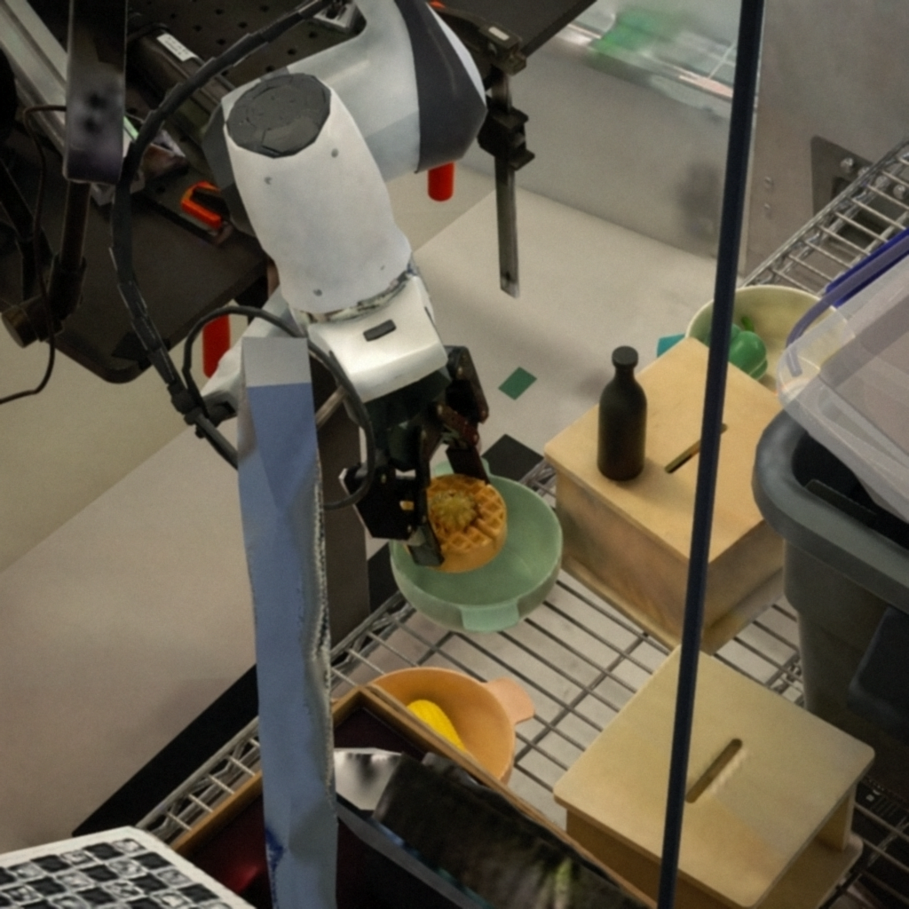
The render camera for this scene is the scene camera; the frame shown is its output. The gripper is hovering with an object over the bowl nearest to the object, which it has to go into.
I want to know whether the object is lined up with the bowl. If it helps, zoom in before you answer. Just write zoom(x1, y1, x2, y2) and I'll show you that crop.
zoom(240, 290, 650, 700)
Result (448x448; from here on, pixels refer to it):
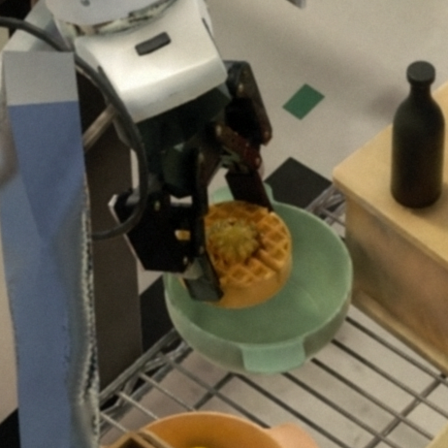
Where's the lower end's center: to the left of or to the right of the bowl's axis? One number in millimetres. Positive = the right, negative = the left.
-15.0
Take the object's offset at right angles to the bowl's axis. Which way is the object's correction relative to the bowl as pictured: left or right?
Right
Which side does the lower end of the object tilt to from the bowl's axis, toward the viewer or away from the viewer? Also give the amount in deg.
0°
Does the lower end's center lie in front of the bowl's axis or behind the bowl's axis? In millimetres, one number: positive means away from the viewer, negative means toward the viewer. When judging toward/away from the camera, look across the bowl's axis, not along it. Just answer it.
4.8
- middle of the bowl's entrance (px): (257, 273)
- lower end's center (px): (233, 265)
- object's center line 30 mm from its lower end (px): (234, 234)
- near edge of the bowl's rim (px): (258, 344)
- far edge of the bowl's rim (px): (257, 203)
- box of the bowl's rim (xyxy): [167, 204, 348, 343]
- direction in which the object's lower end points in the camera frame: [-0.01, 0.66, 0.75]
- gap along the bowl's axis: 1.9 mm
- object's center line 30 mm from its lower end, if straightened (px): (233, 234)
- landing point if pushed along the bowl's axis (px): (233, 267)
